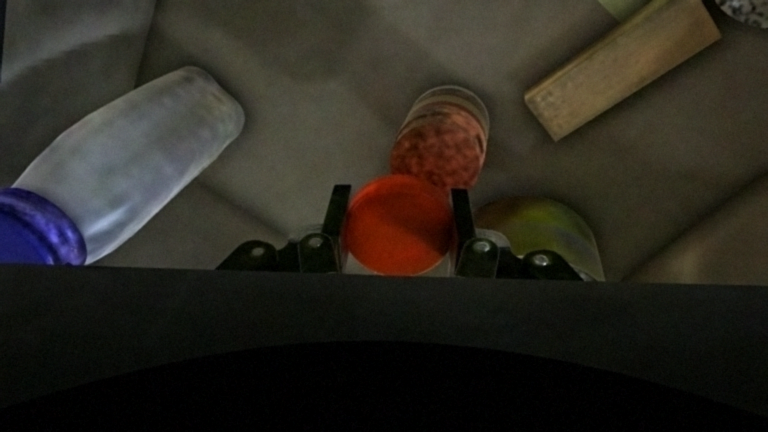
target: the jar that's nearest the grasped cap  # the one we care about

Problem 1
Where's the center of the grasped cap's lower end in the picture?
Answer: (399, 221)
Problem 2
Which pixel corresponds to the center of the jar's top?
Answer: (433, 166)
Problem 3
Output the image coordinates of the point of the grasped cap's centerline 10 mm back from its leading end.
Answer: (398, 235)
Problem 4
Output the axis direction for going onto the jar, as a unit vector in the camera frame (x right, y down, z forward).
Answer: [0.20, -0.55, 0.81]
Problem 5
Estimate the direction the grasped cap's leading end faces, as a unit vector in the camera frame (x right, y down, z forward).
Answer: [0.06, -0.54, 0.84]
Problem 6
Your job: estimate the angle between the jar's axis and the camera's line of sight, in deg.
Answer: 28 degrees
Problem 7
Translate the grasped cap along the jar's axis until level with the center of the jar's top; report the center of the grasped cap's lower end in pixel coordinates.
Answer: (411, 184)
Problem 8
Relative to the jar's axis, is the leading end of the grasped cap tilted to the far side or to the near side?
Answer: Far side
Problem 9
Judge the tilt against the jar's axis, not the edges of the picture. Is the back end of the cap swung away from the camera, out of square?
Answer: No
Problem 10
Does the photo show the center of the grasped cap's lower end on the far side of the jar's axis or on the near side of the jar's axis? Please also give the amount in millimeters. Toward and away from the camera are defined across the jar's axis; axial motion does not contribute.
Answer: Far side, 12 mm
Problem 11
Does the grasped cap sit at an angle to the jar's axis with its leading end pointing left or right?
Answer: Left
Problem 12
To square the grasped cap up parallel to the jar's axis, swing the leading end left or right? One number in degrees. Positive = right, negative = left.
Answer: 8
